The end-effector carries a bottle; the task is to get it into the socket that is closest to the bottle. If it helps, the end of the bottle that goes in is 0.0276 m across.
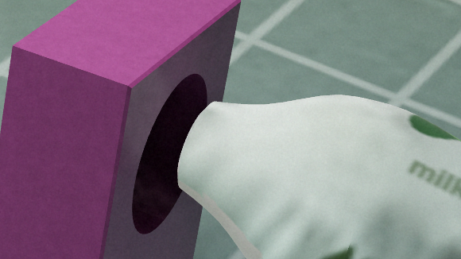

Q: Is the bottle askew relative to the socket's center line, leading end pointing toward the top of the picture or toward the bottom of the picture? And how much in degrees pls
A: up, 3 degrees
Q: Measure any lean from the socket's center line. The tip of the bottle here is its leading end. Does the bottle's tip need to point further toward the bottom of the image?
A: Yes
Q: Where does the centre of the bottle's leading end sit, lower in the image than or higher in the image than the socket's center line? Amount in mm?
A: higher, 3 mm
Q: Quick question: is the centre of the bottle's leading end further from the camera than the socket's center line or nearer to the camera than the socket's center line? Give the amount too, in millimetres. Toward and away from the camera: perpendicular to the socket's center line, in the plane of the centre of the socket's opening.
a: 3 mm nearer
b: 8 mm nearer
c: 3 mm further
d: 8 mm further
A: b
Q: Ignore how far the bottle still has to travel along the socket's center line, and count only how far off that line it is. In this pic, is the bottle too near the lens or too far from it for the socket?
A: Too near
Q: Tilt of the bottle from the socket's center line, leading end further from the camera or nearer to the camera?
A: nearer
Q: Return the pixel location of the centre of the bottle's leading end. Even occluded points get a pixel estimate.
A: (194, 143)
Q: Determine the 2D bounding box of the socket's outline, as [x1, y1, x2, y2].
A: [132, 73, 207, 233]
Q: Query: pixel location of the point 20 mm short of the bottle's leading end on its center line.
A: (295, 184)
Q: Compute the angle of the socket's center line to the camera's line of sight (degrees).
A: 72 degrees
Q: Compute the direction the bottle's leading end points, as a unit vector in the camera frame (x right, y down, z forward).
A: [-0.88, -0.36, 0.31]
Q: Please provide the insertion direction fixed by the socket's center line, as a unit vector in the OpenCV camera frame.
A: [-0.88, -0.31, 0.35]
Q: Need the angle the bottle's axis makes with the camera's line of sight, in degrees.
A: 75 degrees
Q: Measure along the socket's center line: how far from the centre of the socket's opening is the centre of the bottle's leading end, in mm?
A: 6 mm
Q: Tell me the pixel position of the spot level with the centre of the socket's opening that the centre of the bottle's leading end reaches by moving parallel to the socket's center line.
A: (164, 132)
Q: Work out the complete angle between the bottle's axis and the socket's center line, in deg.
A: 4 degrees
